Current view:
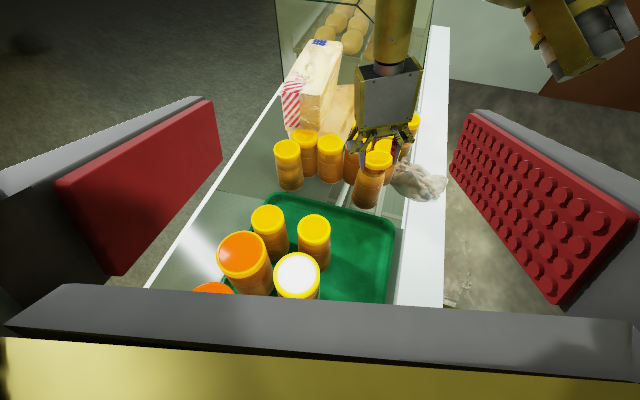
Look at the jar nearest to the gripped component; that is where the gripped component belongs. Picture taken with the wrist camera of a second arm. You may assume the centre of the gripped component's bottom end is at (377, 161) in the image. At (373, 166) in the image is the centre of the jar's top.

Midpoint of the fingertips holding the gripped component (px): (377, 164)
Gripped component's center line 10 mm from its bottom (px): (377, 157)
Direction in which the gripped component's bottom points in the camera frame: [0.13, 0.74, 0.66]
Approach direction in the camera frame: [-0.02, 0.59, 0.81]
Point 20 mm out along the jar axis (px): (375, 159)
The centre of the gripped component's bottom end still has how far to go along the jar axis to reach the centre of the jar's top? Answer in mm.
Unclear from this far: about 0 to 32 mm. A closer look would help.
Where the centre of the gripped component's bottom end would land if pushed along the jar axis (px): (376, 166)
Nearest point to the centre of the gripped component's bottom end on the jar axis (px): (374, 162)
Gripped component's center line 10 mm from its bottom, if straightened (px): (378, 158)
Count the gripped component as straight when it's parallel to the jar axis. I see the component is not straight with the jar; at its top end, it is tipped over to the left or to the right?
It is tipped to the left.
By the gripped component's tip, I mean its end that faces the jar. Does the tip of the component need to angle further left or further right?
Further left
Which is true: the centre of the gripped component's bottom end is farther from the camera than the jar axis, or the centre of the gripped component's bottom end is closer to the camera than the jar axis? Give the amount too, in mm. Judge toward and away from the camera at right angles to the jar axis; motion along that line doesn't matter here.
Hard to tell from this view: somewhere between 8.0 mm closer and 5.0 mm farther. I'd look again from closer, or from another side.
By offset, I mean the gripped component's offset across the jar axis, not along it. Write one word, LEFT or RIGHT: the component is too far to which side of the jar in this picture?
RIGHT
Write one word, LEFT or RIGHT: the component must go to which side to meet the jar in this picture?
LEFT
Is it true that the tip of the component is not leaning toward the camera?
No
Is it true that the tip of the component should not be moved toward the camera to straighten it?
Yes
